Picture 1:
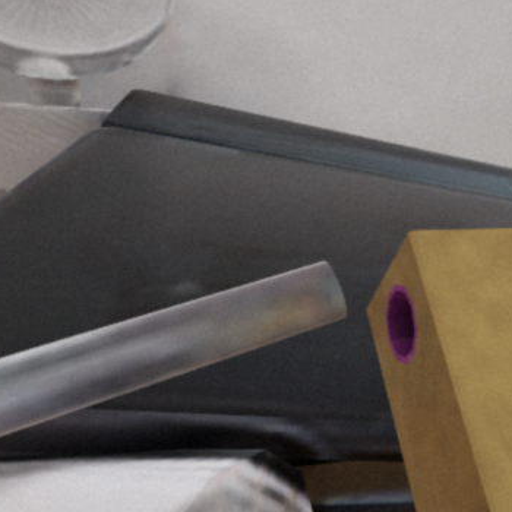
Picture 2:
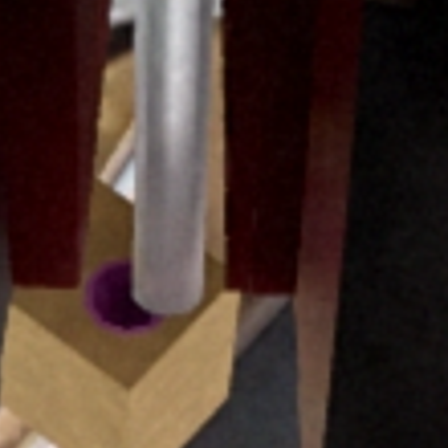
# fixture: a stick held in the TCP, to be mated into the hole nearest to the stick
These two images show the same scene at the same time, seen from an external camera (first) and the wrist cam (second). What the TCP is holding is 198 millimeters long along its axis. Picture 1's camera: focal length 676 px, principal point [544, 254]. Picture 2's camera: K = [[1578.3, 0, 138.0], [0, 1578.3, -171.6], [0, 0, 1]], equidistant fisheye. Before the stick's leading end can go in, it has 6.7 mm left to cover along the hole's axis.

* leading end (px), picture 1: [336, 288]
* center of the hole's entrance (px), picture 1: [400, 324]
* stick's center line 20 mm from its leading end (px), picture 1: [146, 349]
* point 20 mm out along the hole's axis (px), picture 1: [216, 343]
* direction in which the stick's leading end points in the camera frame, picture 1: [0.84, -0.29, 0.46]
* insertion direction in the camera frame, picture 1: [0.83, -0.04, 0.56]
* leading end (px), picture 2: [167, 292]
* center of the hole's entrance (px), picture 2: [128, 296]
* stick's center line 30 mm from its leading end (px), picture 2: [174, 49]
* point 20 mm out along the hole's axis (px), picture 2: [128, 189]
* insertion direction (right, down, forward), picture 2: [-0.01, 0.74, 0.67]
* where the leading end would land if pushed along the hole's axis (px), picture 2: [166, 325]
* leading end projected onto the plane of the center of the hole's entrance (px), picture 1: [390, 285]

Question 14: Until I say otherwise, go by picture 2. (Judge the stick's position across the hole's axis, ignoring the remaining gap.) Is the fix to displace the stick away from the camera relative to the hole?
Yes

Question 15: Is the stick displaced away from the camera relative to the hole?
No

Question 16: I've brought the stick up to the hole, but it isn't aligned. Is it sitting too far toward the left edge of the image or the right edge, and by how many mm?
The right edge, 4 mm

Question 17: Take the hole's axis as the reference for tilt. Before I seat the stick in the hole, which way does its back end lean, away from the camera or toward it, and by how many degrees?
Away from the camera, by 15 degrees.

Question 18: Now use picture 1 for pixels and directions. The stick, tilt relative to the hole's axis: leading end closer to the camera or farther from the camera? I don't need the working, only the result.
closer

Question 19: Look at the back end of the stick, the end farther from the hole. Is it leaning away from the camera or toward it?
Away
